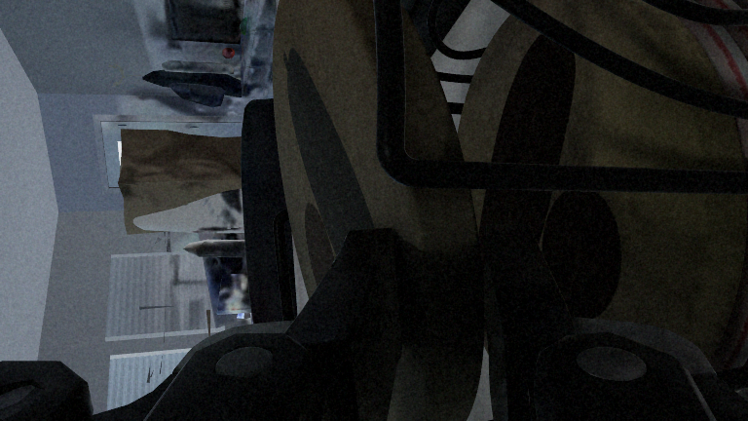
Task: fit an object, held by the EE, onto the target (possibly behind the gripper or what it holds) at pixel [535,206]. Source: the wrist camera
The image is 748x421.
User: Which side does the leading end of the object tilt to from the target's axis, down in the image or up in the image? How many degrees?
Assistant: Up, 9 degrees

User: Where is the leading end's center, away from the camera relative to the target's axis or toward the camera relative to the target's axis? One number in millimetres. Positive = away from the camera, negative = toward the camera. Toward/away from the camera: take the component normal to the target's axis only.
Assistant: 0

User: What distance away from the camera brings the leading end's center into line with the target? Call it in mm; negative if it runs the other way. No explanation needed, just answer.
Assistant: 0

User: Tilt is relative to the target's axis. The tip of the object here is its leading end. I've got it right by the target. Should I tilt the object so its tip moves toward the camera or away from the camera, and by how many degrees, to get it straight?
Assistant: Tip toward the camera, 2°

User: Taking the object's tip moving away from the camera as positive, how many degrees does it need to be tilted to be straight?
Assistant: -2°

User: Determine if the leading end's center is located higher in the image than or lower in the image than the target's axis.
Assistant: Higher

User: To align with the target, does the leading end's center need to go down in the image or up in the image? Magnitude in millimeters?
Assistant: Down, 1 mm

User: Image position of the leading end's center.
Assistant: (370, 208)

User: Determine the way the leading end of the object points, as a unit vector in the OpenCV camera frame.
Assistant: [0.93, -0.19, 0.30]

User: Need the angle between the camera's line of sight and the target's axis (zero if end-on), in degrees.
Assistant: 59 degrees

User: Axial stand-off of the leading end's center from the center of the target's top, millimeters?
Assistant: 41 mm

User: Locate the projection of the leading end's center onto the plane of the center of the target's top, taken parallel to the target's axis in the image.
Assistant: (535, 203)

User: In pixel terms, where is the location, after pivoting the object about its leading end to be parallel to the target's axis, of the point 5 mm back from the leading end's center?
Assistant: (347, 208)

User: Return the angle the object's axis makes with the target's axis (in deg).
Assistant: 10 degrees
